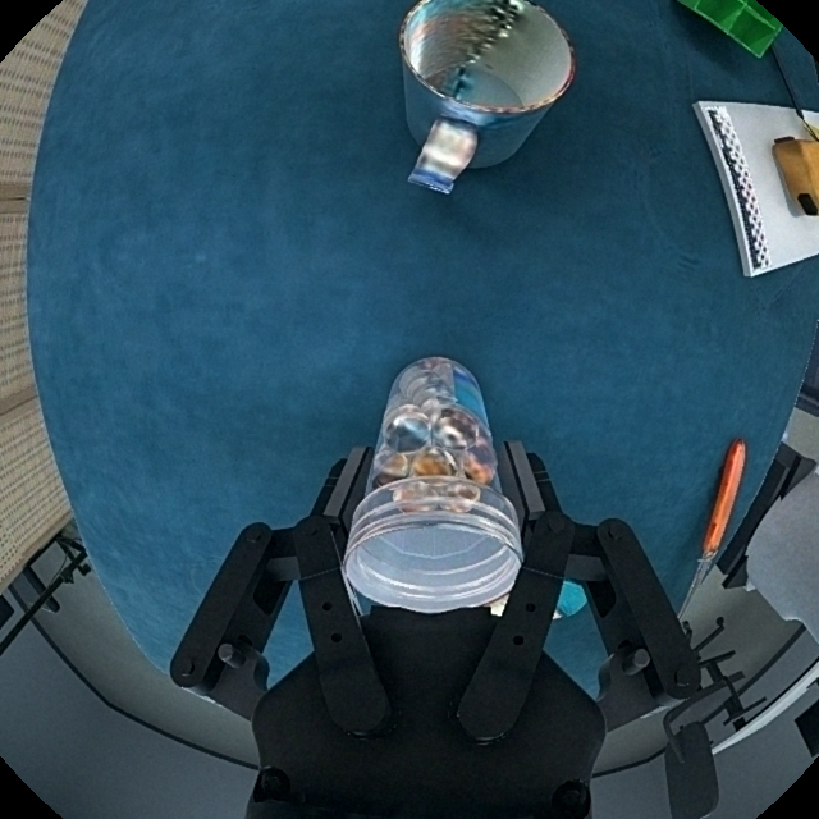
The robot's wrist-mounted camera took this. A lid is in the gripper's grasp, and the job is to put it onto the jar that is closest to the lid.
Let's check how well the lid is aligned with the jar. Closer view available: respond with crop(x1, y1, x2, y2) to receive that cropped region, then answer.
crop(310, 430, 600, 720)
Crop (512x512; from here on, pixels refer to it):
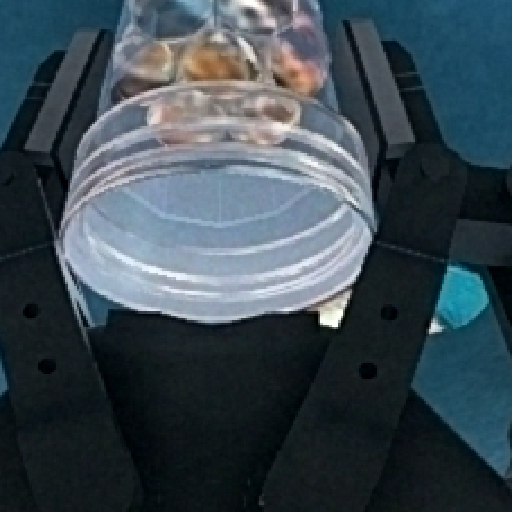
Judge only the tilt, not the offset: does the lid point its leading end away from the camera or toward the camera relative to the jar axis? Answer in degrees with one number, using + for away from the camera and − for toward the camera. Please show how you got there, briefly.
Leading end at (221,179)
10 mm back along its center line: (221,223)
If it were straight, that would be at (222,215)
The difference has a component of 9.5 px away from the camera
At about 3.97 px/mm, that's 9.5 / 3.97 = 2.4 mm
Its back end leans asin(2.4 / 10) = 14° that way, so its leading end points toward the camera
Final answer: -14
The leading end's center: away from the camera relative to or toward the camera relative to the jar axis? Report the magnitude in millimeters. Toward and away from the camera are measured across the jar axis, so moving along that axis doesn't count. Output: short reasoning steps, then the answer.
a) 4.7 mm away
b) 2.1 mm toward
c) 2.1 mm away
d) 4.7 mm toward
Leading end at (221,179), jar at (218,137)
Gap along the axis ≈ 7.1 mm
Pushed straight on, it lands at (220,156)
Its miss has a component of 18.7 px away from the camera
Scale that way ≈ 4.01 px/mm
Offset = 18.7 / 4.01 = 4.7 mm
Final answer: a
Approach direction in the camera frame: [0.04, -0.36, 0.93]
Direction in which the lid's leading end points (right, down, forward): [0.05, -0.58, 0.81]
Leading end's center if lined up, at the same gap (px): (218,160)
